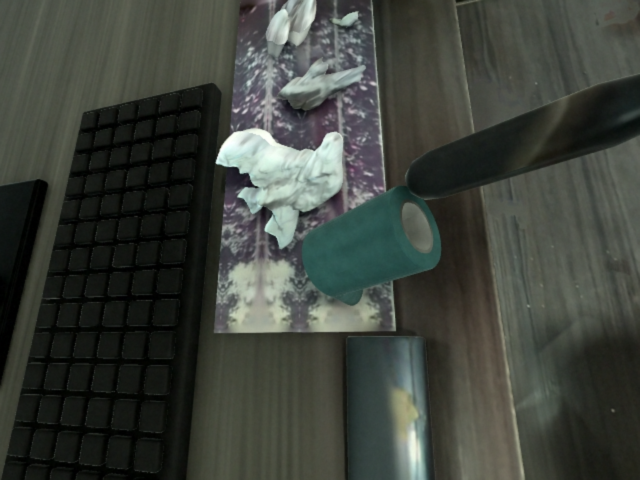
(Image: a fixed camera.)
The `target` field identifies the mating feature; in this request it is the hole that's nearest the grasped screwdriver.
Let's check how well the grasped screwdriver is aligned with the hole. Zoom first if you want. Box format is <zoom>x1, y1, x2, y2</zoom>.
<zoom>320, 50, 580, 310</zoom>
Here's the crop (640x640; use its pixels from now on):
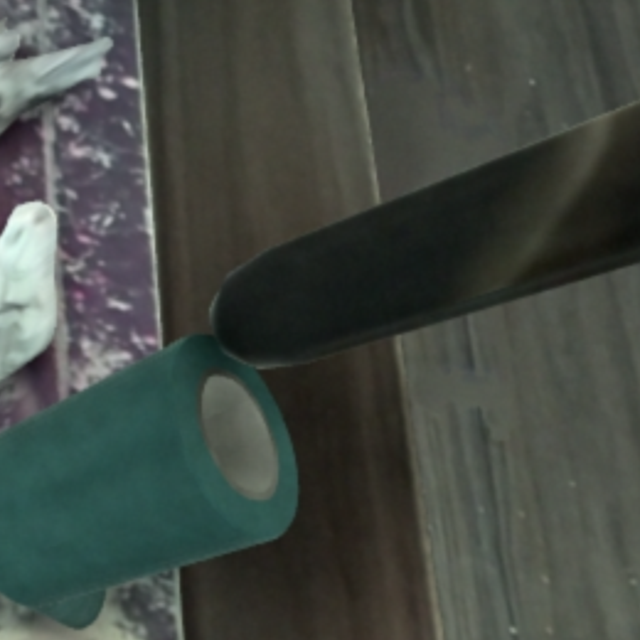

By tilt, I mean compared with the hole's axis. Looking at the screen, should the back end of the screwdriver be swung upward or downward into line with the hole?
upward

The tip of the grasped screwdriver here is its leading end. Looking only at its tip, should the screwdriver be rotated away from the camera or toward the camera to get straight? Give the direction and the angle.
Away from the camera, 3.0°

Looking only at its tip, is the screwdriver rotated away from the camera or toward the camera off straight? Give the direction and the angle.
Toward the camera, 3.0°
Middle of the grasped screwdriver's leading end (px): (218, 330)
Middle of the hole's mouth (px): (239, 433)
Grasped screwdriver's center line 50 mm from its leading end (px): (568, 209)
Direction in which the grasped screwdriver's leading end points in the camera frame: [-0.75, 0.21, 0.63]
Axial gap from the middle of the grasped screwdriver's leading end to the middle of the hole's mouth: 2.6 mm
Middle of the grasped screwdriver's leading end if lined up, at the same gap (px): (252, 427)
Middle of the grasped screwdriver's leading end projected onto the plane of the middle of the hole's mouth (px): (205, 336)
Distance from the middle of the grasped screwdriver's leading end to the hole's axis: 17.4 mm
